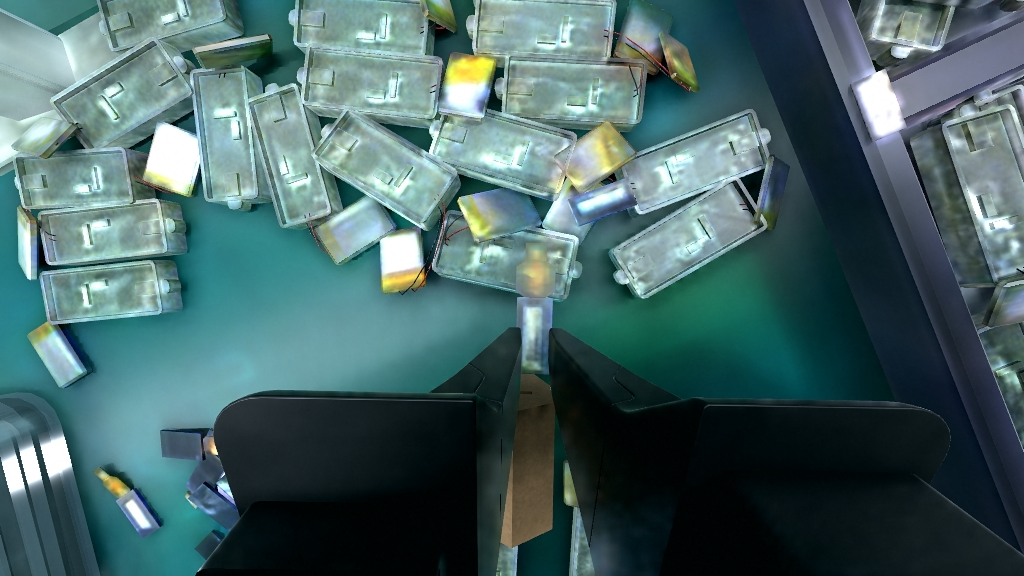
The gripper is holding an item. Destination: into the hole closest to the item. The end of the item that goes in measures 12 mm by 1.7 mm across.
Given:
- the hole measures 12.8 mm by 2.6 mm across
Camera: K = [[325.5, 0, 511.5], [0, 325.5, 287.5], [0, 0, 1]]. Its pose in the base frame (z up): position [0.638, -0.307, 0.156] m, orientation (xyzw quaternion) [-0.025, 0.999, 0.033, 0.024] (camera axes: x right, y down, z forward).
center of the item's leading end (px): (533, 373)
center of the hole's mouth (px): (513, 392)
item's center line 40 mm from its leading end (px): (535, 254)
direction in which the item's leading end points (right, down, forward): [-0.02, 1.00, 0.02]
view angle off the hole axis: 68°
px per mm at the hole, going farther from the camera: 1.1
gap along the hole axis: 9.0 mm
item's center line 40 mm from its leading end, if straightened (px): (535, 254)
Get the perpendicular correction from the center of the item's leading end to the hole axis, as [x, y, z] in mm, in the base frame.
[6.6, 0.2, -5.7]
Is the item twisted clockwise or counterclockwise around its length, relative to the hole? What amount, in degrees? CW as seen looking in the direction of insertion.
clockwise, 6°
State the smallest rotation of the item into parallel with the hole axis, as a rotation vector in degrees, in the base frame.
[-2, 0, 0]
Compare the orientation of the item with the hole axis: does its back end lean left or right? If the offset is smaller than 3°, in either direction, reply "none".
none
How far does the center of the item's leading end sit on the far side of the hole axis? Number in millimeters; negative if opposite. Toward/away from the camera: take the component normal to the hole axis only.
-5.8
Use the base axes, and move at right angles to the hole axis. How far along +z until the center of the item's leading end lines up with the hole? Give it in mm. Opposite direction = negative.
-5.7
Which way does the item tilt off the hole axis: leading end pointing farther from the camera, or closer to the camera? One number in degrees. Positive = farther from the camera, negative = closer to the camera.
-2
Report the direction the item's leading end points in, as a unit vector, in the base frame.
[-0.03, 1.00, 0.04]
